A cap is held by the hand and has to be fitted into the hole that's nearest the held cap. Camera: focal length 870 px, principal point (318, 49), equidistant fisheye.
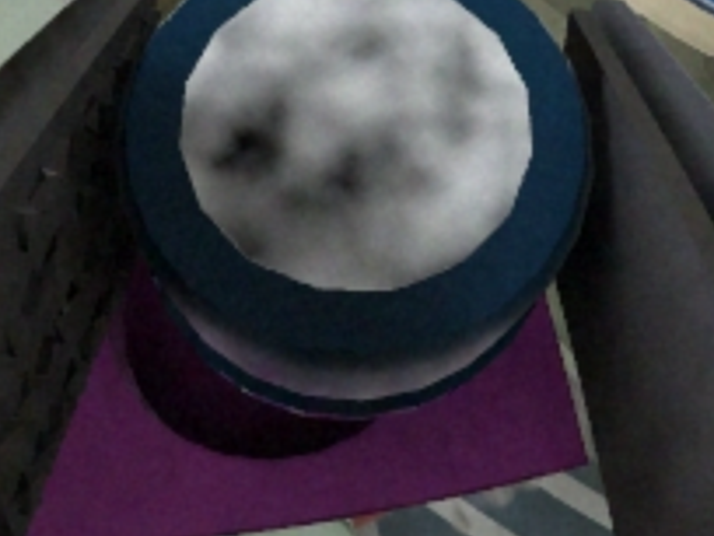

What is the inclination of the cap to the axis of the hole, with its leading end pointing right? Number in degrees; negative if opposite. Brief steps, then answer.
Leading end at (349, 220)
20 mm back along its center line: (355, 144)
If it were straight, that would be at (357, 138)
The difference has a component of 2.7 px left
At about 11.93 px/mm, that's 2.7 / 11.93 = 0.2 mm
Its tail end leans asin(0.2 / 20) = 1° that way, so its leading end points right
Final answer: 1
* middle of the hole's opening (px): (265, 291)
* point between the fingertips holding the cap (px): (357, 101)
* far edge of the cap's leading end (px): (336, 46)
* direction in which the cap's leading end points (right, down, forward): [0.01, 0.50, 0.87]
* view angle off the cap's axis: 19 degrees
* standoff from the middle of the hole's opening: 24.5 mm
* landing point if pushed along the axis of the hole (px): (342, 284)
